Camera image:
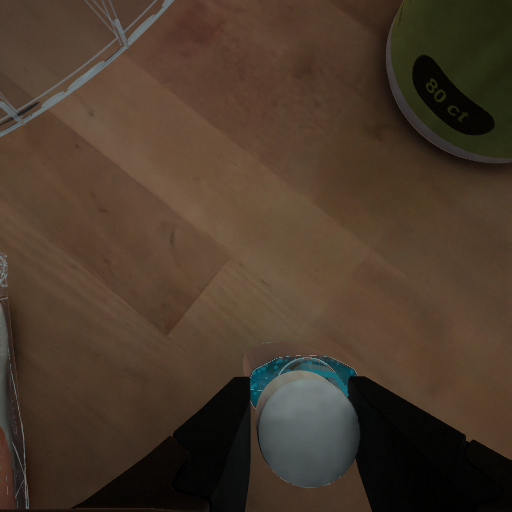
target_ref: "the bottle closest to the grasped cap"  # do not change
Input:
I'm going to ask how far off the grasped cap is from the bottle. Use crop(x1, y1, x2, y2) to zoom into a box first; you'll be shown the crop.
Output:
crop(210, 290, 400, 480)
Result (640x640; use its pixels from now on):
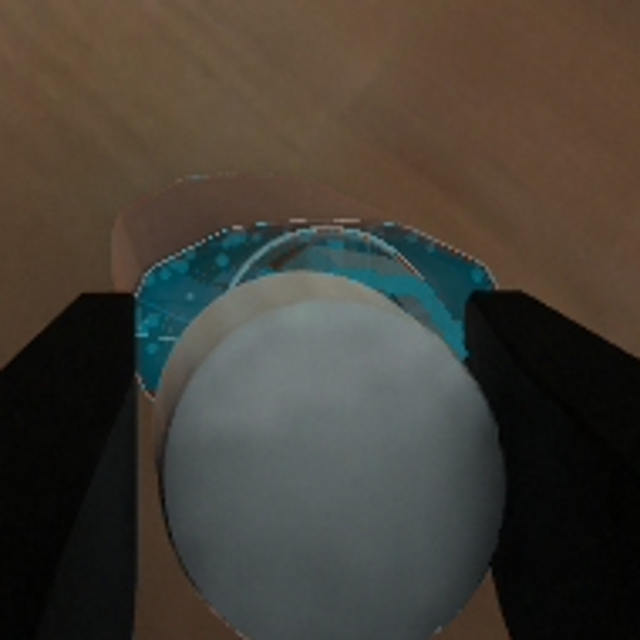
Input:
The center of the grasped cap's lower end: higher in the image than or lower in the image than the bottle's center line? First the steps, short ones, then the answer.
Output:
Leading end at (304, 428), bottle at (366, 379)
Gap along the axis ≈ 3.7 mm
Pushed straight on, it lands at (297, 416)
Its miss has a component of 36.6 px down in the image
Scale that way ≈ 13.29 px/mm
Offset = 36.6 / 13.29 = 2.8 mm
Final answer: lower
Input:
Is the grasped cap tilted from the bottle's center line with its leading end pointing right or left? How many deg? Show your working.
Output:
Leading end at (304, 428)
10 mm back along its center line: (319, 454)
If it were straight, that would be at (327, 465)
The difference has a component of 7.7 px left
At about 14.51 px/mm, that's 7.7 / 14.51 = 0.5 mm
Its tail end leans asin(0.5 / 10) = 3° that way, so its leading end points right
Final answer: right, 3°
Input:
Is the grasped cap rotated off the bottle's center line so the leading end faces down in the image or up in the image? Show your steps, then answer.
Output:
Leading end at (304, 428)
10 mm back along its center line: (319, 454)
If it were straight, that would be at (327, 465)
The difference has a component of 10.9 px up in the image
At about 15.3 px/mm, that's 10.9 / 15.3 = 0.7 mm
Its tail end leans asin(0.7 / 10) = 4° that way, so its leading end points down in the image
Final answer: down
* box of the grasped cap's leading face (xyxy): [151, 270, 457, 594]
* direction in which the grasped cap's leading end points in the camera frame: [0.00, 0.21, 0.98]
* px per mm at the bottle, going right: 12.6
